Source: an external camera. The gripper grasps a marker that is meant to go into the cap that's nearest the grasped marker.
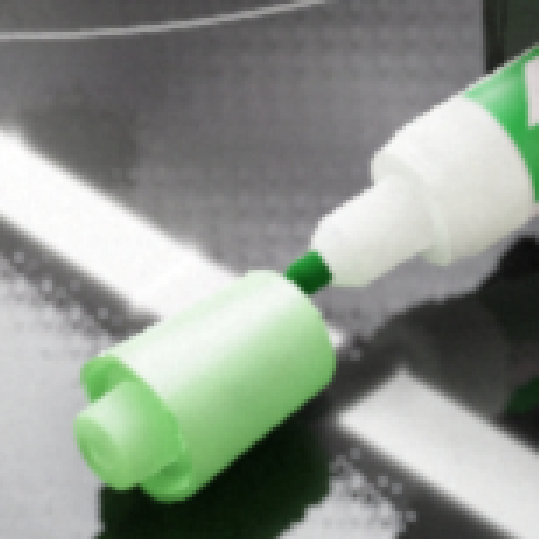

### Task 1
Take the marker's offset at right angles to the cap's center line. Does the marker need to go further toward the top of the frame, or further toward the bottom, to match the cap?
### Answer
Further toward the bottom

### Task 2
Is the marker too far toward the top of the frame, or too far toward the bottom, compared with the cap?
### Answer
Too far toward the top

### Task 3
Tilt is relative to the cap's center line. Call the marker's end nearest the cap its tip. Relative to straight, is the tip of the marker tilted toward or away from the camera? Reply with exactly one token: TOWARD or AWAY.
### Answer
AWAY

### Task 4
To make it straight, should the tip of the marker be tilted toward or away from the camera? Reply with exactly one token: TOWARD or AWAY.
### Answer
TOWARD

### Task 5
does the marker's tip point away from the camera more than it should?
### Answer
yes

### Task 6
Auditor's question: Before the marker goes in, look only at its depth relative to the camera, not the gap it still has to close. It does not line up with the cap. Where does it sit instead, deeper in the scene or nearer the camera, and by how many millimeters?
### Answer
Deeper in the scene, 3 mm
